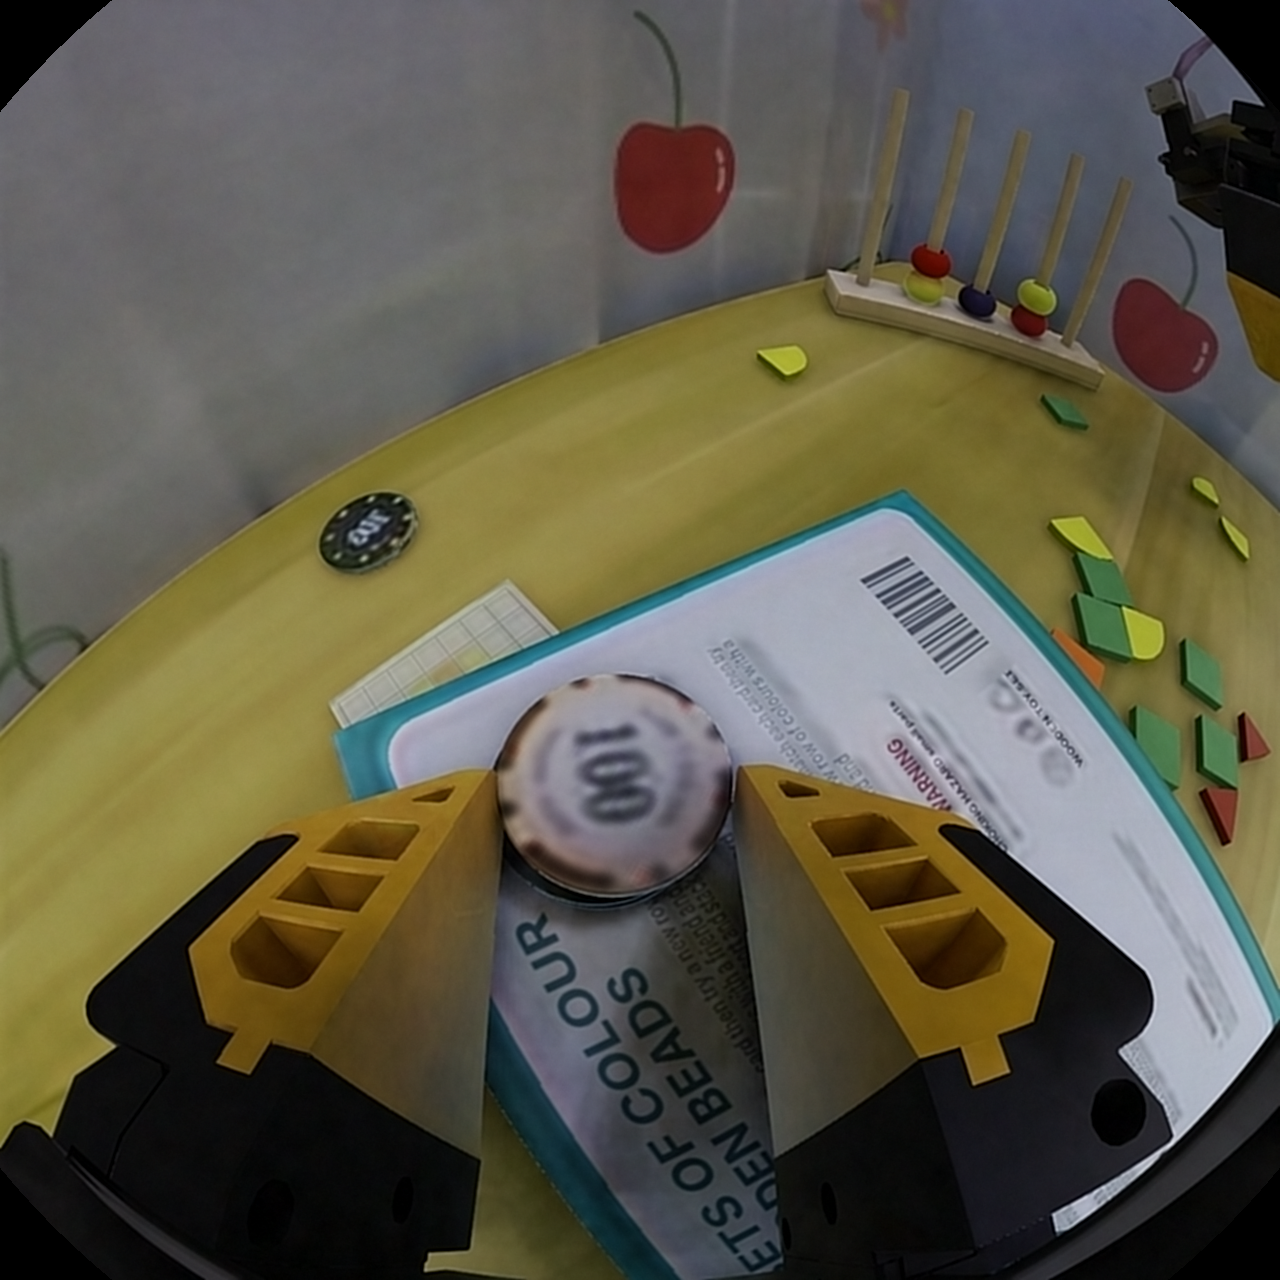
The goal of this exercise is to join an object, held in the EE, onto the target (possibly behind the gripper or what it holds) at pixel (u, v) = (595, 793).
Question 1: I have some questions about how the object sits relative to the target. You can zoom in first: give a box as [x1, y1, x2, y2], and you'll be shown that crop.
[430, 550, 840, 960]
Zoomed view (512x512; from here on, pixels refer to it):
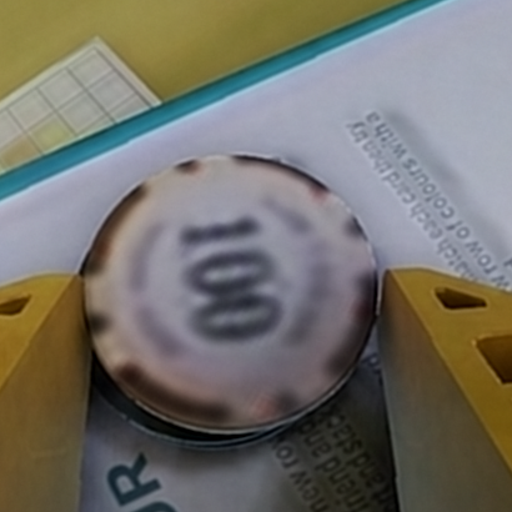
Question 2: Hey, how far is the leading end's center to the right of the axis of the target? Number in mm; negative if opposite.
3
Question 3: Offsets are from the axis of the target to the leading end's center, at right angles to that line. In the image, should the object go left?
Yes
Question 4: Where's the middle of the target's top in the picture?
(206,303)
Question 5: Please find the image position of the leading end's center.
(229,290)
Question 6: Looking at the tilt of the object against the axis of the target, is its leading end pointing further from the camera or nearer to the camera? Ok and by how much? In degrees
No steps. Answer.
Nearer, 1°
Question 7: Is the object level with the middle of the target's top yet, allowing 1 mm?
No
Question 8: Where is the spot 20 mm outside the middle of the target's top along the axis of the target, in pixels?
(196,250)
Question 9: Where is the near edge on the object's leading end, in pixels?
(251,432)
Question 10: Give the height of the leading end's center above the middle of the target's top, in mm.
5 mm
